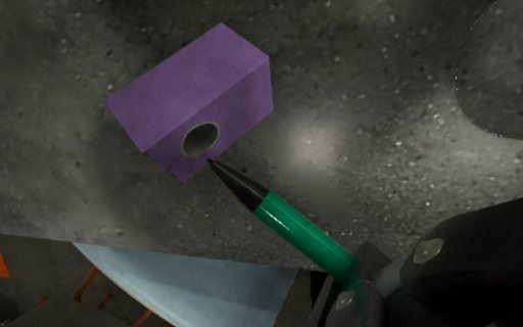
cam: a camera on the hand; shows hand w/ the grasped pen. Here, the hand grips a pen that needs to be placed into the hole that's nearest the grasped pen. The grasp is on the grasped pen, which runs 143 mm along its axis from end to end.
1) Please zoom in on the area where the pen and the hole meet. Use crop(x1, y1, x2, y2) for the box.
crop(150, 90, 300, 240)
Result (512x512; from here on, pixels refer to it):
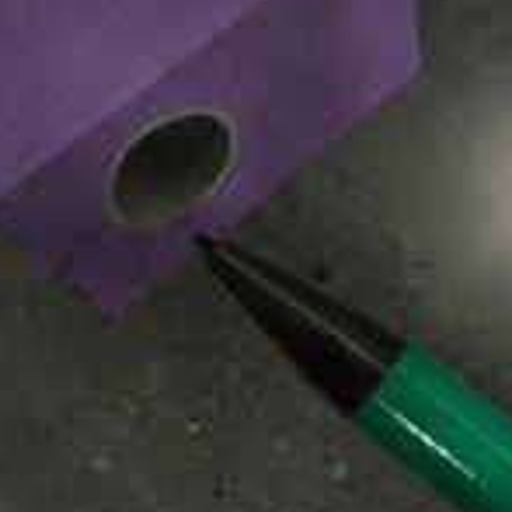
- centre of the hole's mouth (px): (173, 169)
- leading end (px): (195, 236)
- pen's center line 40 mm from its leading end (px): (498, 475)
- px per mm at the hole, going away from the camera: 5.6
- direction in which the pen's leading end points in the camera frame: [-0.79, -0.61, 0.04]
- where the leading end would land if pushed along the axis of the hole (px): (153, 188)
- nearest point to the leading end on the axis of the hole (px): (216, 217)

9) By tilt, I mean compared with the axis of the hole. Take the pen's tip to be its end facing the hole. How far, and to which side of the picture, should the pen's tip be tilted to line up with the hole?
10° to the right

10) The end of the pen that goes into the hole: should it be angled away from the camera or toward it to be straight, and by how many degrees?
Away from the camera, 17°

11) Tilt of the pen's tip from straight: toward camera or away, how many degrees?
Toward, 17°
